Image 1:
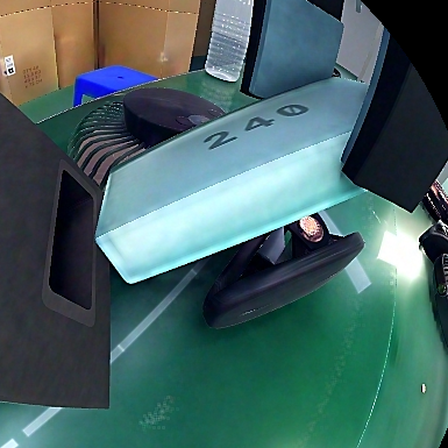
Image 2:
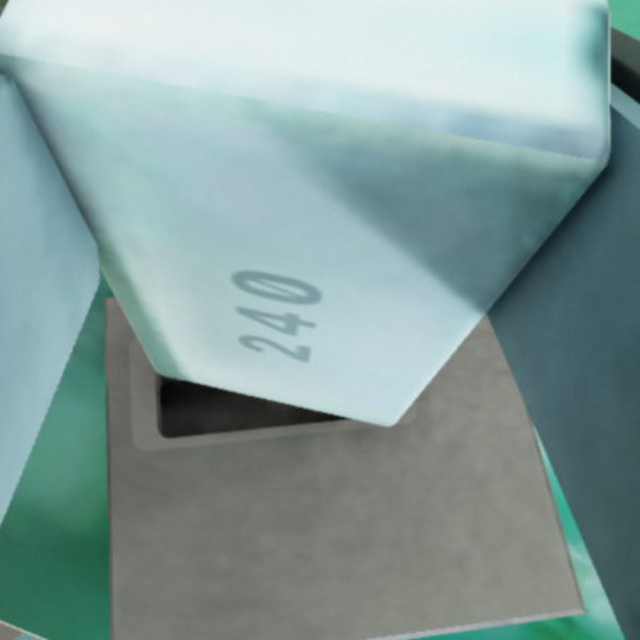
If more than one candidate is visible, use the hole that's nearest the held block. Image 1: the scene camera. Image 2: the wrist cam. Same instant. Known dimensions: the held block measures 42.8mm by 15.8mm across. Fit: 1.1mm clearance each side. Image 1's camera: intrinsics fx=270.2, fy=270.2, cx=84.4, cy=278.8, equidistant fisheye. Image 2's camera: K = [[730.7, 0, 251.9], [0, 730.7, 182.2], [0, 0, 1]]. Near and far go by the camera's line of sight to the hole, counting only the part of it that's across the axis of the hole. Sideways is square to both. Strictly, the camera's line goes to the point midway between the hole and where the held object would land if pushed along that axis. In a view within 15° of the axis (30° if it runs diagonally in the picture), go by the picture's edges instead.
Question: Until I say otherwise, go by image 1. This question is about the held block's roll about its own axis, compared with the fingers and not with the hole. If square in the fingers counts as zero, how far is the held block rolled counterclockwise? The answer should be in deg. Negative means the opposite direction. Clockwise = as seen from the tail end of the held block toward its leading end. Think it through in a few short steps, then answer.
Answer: Across its leading end, its midline runs from [101, 195] to [129, 237]
Square in the fingers, that would run from [100, 197] to [129, 234]
So it's rolled about 11° clockwise
Answer: -11

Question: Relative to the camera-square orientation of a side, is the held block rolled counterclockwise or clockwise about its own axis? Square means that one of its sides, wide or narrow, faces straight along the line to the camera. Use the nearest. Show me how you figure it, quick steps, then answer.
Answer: Across its leading end, its midline runs from [101, 195] to [129, 237]
Square to the camera, that would run from [103, 192] to [128, 241]
So it's rolled about 25° counterclockwise
Answer: counterclockwise

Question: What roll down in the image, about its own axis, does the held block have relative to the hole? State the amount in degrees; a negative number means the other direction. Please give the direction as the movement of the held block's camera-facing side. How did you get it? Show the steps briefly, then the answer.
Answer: Across its leading end, its midline runs from [101, 195] to [129, 237]
Matched to the hole, that would run from [101, 200] to [129, 231]
So it's rolled about 19° up in the image
Answer: -19

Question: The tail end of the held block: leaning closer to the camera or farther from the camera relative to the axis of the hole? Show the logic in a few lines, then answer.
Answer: If it were straight, the held block would be seen about 68° from end-on
It's seen about 72° from end-on
Its tail end leans 72 - 68 = 4° farther from the camera, so its leading end points closer to the camera
Answer: farther

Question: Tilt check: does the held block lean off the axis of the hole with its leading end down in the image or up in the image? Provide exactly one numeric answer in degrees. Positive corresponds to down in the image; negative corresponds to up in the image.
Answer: 3

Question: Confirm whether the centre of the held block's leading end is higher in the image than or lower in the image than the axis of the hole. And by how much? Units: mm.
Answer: 0.3 mm lower
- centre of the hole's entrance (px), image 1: [75, 233]
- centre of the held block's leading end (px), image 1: [116, 217]
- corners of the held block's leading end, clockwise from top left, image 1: [107, 168], [131, 204], [127, 288], [90, 239]
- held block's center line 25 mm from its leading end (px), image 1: [198, 179]
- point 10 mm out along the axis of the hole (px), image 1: [103, 221]
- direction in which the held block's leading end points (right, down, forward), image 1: [-0.81, 0.33, 0.48]
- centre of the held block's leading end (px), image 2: [280, 358]
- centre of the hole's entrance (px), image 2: [272, 378]
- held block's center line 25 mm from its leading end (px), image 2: [283, 312]
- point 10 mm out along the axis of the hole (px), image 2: [277, 365]
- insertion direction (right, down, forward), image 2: [-0.07, 0.47, 0.88]
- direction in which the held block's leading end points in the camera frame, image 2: [0.02, 0.48, 0.88]
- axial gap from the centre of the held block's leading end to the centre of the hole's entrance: 14.1 mm
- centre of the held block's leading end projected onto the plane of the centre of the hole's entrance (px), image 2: [272, 377]
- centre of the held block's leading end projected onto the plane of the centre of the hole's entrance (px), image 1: [76, 233]

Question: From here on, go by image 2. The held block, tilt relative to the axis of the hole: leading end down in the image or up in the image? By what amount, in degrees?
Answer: 0 deg
